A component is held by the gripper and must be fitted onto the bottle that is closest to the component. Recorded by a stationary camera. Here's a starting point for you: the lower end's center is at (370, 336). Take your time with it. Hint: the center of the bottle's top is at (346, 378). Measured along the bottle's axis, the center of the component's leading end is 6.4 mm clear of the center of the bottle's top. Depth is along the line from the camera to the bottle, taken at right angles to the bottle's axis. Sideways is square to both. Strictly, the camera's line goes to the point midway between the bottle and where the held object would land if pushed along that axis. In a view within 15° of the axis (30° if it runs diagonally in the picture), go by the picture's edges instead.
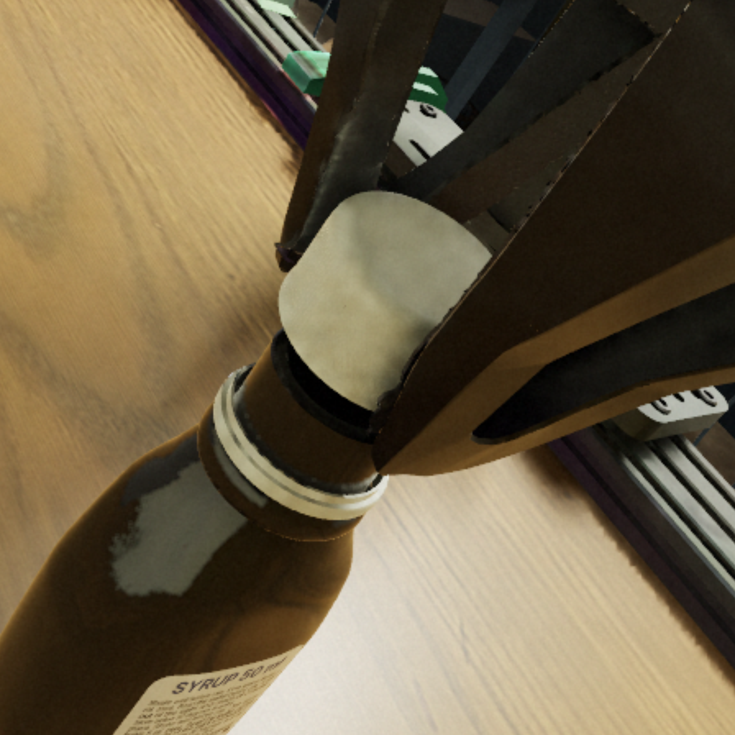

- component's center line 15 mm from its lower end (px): (425, 265)
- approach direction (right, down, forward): [-0.47, 0.71, 0.53]
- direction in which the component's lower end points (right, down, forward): [-0.43, 0.65, 0.63]
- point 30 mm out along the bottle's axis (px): (465, 219)
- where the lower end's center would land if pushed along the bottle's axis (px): (347, 367)

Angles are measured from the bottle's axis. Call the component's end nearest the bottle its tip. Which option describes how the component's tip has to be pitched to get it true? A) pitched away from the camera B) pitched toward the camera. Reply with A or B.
B

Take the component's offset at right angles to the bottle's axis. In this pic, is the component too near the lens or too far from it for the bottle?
Too far
